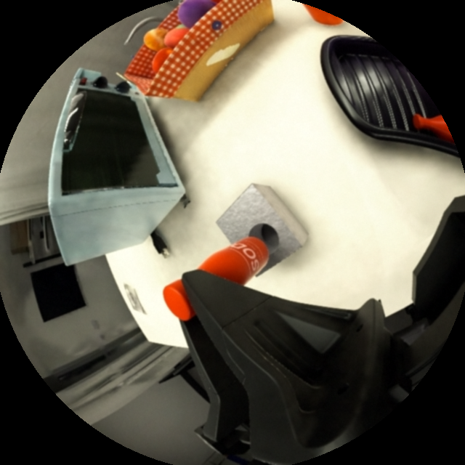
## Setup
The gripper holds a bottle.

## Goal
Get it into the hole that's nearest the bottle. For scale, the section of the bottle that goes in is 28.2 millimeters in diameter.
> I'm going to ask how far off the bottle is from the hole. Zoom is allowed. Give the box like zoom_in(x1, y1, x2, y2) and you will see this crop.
zoom_in(160, 200, 340, 380)
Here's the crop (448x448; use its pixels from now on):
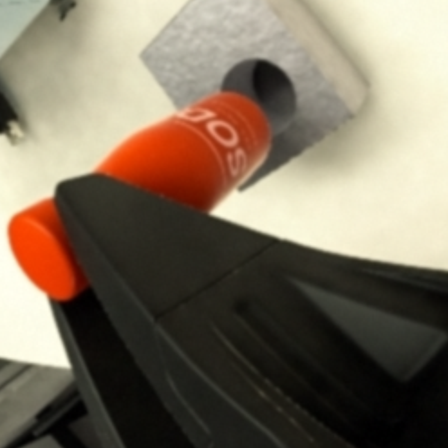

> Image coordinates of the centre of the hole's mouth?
(257, 99)

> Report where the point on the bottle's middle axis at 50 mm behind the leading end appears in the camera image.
(140, 198)

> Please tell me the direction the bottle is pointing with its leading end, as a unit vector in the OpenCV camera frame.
[0.53, -0.20, 0.82]

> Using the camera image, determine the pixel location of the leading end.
(233, 132)

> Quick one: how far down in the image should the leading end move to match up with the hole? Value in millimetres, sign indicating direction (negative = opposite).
-6

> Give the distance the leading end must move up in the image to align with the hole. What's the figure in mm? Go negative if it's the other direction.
+6

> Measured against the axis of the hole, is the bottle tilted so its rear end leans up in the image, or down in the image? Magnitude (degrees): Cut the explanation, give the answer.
0°

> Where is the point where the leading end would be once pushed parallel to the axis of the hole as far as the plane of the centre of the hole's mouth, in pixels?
(256, 115)
